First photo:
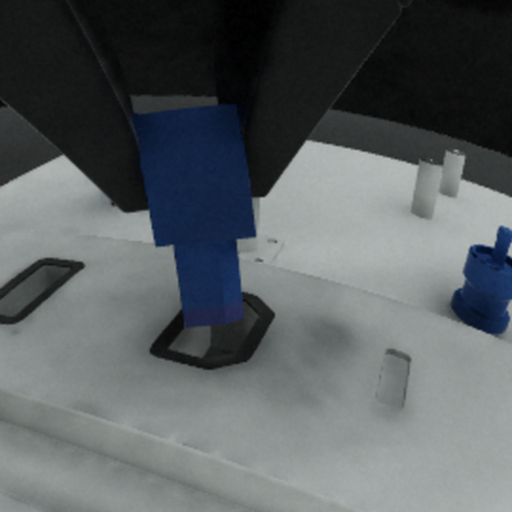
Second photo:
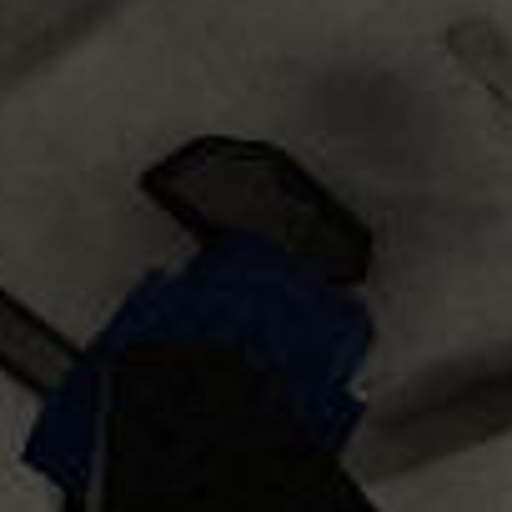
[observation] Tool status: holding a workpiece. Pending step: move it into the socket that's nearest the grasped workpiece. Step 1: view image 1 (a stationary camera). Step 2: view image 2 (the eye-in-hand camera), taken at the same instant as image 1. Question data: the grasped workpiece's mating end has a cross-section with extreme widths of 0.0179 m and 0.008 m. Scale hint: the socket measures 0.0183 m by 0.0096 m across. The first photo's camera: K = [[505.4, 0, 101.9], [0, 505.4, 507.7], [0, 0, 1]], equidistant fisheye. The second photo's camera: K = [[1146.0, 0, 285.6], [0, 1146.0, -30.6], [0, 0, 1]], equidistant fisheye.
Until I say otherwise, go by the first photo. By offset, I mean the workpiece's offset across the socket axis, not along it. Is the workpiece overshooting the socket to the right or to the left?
left

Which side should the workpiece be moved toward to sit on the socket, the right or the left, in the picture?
right

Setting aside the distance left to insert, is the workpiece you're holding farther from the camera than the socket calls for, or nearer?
Nearer

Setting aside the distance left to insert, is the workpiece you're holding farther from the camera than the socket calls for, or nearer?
Nearer

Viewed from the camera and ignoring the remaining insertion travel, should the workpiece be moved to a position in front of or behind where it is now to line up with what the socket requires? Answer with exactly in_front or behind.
behind

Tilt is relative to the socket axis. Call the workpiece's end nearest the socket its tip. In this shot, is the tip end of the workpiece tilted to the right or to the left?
It's tilted to the right.

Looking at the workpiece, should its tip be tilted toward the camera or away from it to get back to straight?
away

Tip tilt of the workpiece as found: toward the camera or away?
As found, the tip is tilted 17° toward the camera.

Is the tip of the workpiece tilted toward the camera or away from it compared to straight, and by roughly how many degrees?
Toward the camera, 17°
